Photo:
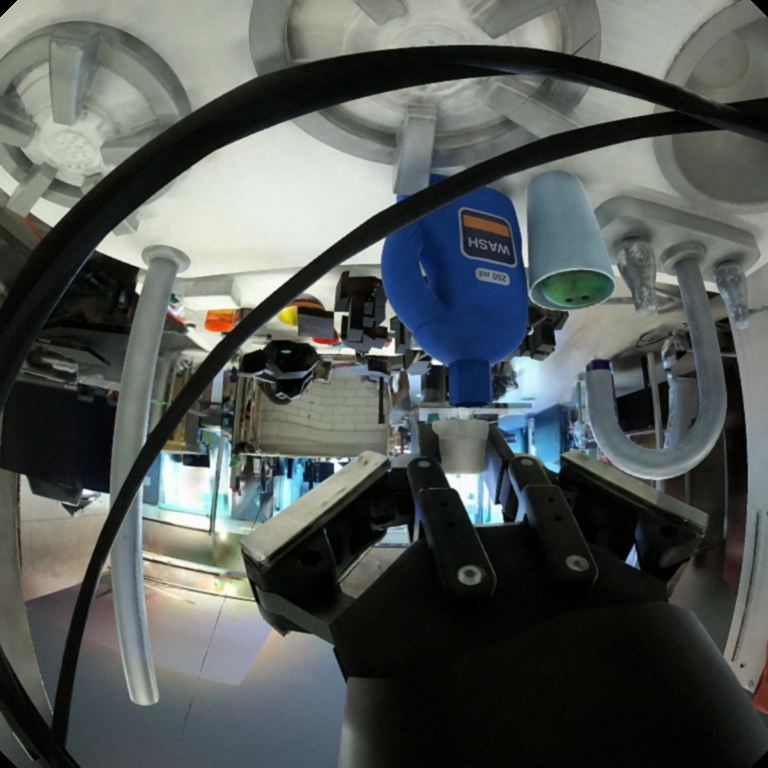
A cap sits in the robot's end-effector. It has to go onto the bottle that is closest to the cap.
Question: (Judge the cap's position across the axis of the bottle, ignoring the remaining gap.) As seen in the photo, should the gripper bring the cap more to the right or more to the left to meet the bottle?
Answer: It should bring it more to the right.
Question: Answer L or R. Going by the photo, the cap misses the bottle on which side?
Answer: L
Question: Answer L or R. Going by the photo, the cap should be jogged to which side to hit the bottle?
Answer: R
